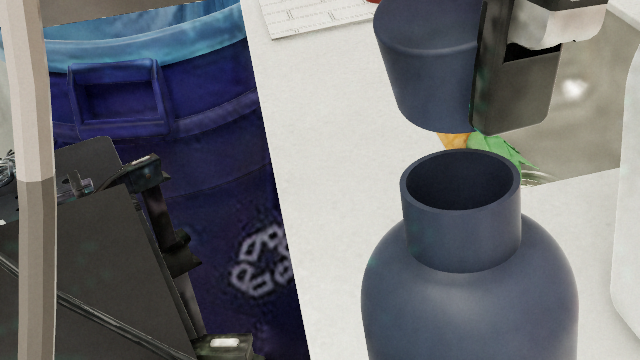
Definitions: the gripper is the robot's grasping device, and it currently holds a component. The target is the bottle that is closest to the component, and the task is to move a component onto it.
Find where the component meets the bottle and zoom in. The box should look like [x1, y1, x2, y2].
[240, 0, 600, 360]
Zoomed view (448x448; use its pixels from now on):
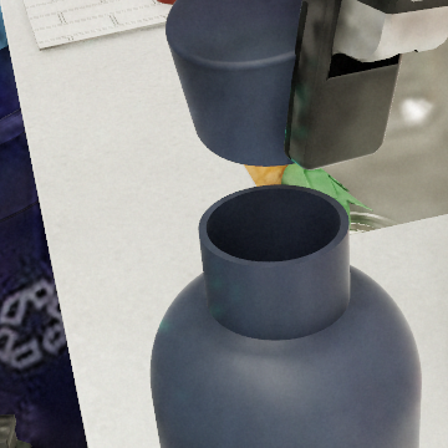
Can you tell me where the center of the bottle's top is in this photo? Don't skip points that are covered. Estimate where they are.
[272, 223]
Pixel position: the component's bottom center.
[285, 105]
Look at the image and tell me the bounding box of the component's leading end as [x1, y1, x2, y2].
[195, 47, 381, 169]
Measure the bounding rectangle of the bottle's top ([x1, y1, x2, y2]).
[198, 184, 349, 267]
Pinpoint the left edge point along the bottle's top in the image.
[197, 227]
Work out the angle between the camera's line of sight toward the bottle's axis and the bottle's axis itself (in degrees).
57
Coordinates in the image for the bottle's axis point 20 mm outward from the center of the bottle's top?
[267, 151]
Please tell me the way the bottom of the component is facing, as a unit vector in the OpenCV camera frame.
[0.31, 0.68, 0.66]
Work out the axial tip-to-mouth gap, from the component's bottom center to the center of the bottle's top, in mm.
30.6
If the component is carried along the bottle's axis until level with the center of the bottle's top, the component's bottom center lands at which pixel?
[291, 217]
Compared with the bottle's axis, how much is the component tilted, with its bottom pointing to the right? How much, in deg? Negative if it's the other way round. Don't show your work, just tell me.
8
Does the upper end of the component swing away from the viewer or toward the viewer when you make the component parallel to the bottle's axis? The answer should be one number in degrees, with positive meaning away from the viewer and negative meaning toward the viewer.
12
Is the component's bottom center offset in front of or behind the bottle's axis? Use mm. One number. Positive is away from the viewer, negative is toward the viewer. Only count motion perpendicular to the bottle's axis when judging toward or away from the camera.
2.3
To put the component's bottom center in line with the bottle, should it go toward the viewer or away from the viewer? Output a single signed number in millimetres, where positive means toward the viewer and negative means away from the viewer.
2.3
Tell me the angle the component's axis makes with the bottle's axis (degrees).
14
